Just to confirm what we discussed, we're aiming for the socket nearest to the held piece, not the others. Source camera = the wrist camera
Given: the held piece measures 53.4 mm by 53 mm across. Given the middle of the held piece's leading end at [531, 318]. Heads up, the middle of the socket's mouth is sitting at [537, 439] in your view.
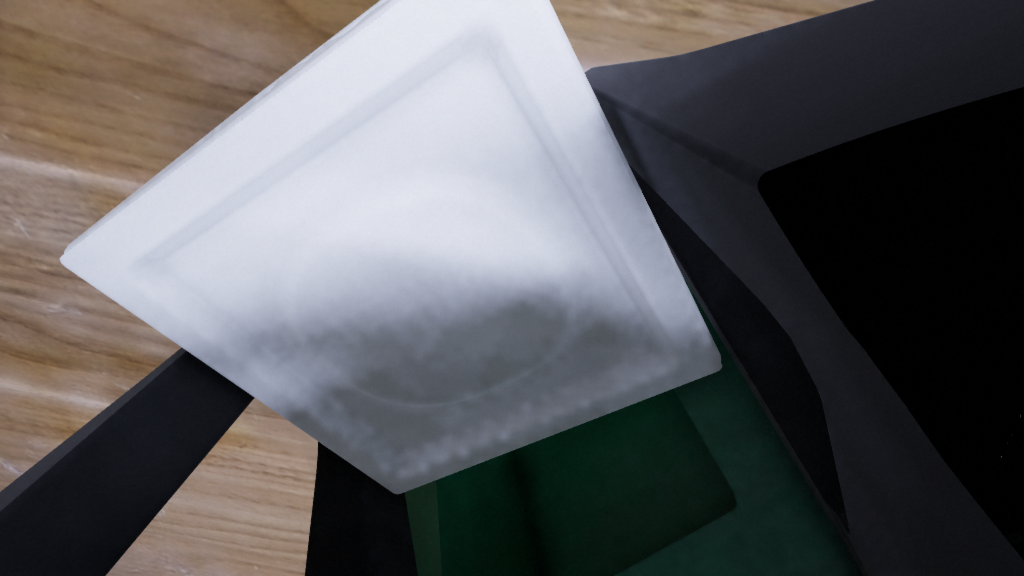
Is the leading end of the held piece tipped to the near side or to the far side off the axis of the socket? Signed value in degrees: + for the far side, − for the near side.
+2
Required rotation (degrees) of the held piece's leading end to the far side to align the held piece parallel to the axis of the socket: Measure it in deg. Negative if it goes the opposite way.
-2
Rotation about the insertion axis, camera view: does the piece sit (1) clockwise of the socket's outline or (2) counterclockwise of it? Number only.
1
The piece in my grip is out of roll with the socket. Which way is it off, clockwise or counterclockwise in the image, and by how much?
Clockwise, by 7°.
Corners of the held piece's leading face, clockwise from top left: [429, 290], [632, 183], [729, 372], [395, 499]
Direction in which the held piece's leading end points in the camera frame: [0.51, 0.67, 0.54]
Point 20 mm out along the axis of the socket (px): [463, 396]
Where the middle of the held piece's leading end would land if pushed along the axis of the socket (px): [579, 355]
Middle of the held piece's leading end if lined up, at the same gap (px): [483, 407]
